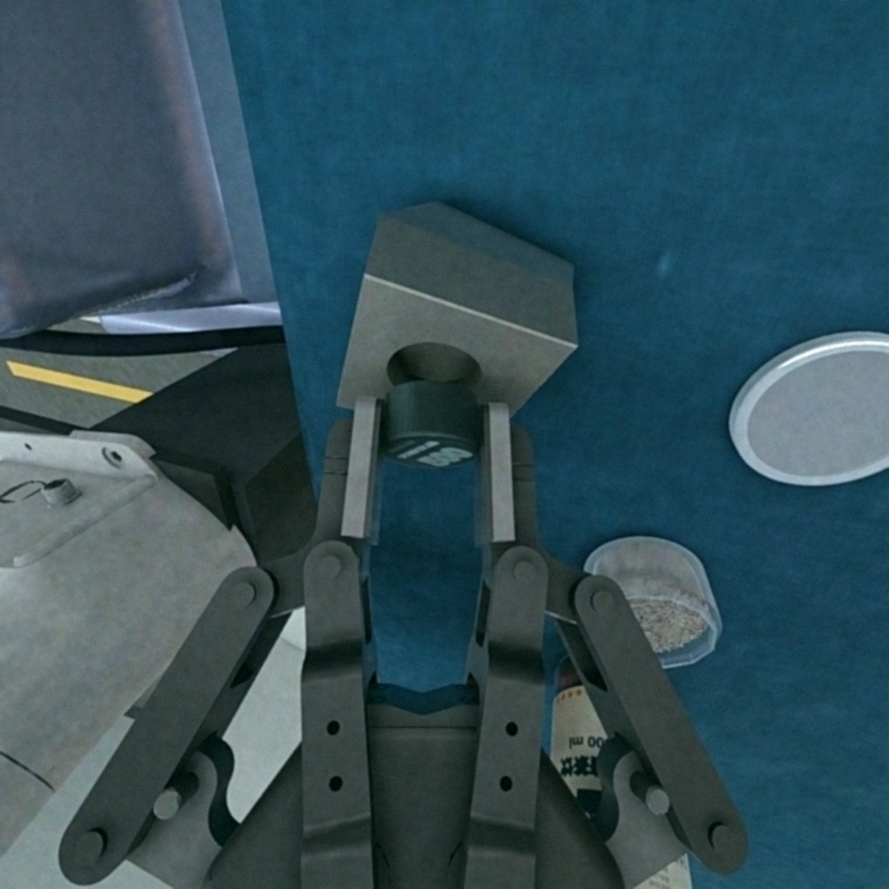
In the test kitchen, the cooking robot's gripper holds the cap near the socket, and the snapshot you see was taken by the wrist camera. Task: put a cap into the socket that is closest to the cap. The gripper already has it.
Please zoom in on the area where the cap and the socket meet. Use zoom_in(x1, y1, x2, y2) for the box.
zoom_in(370, 290, 540, 460)
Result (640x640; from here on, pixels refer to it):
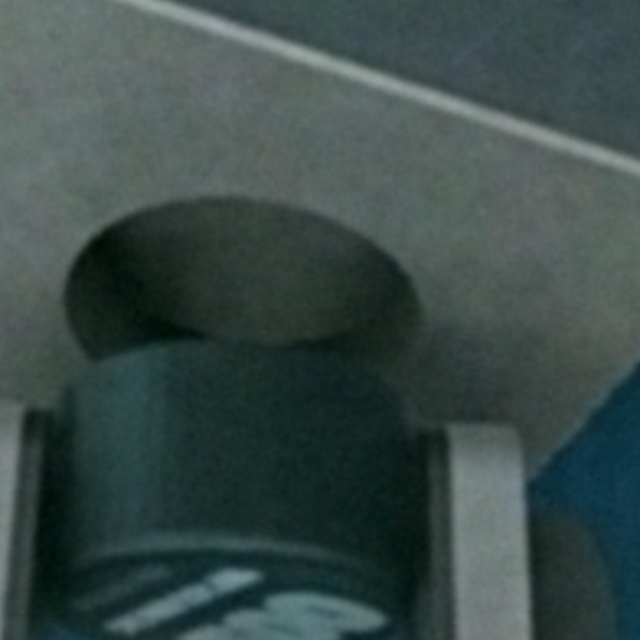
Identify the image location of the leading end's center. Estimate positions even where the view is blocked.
(234, 426)
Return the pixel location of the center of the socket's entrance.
(243, 323)
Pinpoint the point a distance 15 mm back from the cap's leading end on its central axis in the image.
(227, 610)
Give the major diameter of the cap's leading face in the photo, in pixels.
364 px
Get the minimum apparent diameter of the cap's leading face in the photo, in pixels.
160 px
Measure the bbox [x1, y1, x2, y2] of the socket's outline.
[63, 197, 424, 427]
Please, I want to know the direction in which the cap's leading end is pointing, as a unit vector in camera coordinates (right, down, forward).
[0.02, -0.94, 0.34]
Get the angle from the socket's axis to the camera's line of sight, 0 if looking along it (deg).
52 degrees
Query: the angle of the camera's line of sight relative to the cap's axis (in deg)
64 degrees
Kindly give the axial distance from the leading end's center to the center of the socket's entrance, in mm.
9.9 mm
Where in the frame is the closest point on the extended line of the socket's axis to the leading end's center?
(231, 425)
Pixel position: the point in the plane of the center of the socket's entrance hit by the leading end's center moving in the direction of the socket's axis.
(245, 324)
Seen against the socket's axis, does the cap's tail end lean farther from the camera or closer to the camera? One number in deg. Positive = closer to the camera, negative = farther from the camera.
-9
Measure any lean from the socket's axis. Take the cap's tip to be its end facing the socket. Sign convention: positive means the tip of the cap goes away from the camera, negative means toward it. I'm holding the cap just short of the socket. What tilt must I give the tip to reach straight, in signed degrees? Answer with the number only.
9
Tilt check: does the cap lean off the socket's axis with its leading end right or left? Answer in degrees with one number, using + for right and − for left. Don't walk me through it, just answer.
-4
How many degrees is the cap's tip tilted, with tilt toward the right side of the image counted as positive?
-4°
